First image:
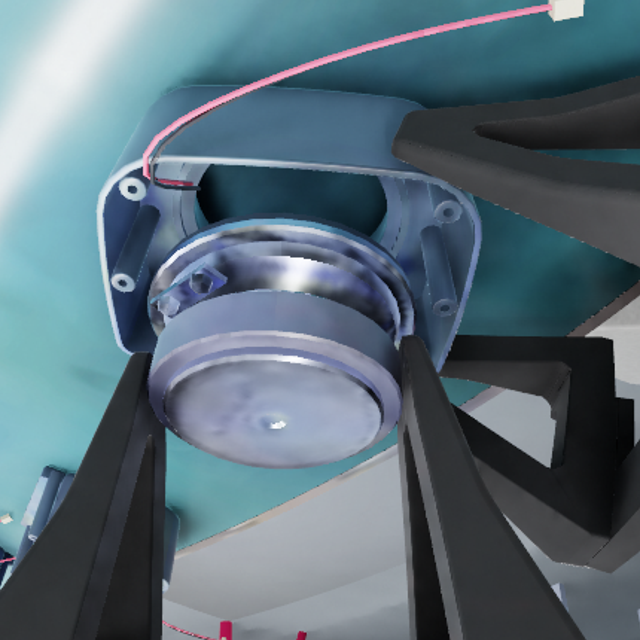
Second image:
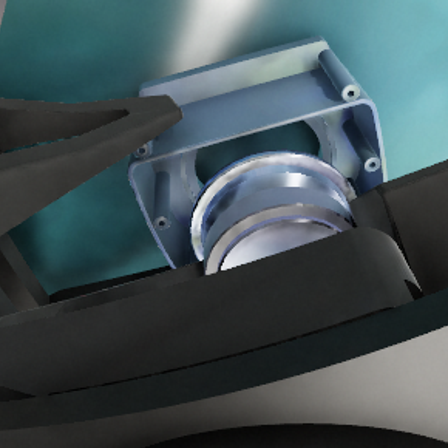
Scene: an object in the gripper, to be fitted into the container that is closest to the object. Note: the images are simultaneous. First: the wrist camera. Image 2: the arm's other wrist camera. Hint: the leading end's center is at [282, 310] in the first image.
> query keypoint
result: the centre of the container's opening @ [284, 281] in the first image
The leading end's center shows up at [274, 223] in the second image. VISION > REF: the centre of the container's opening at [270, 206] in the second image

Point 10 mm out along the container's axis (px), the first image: [281, 315]
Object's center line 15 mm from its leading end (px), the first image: [276, 371]
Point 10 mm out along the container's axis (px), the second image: [275, 226]
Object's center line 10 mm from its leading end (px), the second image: [279, 243]
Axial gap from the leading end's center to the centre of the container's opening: 8.7 mm
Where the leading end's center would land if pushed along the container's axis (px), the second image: [270, 206]
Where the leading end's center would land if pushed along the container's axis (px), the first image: [284, 281]
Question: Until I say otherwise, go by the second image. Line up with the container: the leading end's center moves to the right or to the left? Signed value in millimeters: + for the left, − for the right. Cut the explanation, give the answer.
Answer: -0.1
